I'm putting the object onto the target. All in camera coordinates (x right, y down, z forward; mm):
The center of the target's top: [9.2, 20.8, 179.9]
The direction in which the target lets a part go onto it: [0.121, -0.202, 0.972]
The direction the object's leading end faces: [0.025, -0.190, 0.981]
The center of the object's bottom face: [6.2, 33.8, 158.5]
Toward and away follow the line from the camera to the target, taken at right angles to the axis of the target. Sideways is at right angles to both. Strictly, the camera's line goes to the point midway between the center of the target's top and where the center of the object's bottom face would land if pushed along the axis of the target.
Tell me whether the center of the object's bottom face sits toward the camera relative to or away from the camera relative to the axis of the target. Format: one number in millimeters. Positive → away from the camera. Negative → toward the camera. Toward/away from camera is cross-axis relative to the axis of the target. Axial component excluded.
8.2

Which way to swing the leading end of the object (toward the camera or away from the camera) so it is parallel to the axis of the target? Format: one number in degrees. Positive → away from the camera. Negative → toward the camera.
-1.8

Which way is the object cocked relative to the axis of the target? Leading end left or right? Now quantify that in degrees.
left, 5.2°
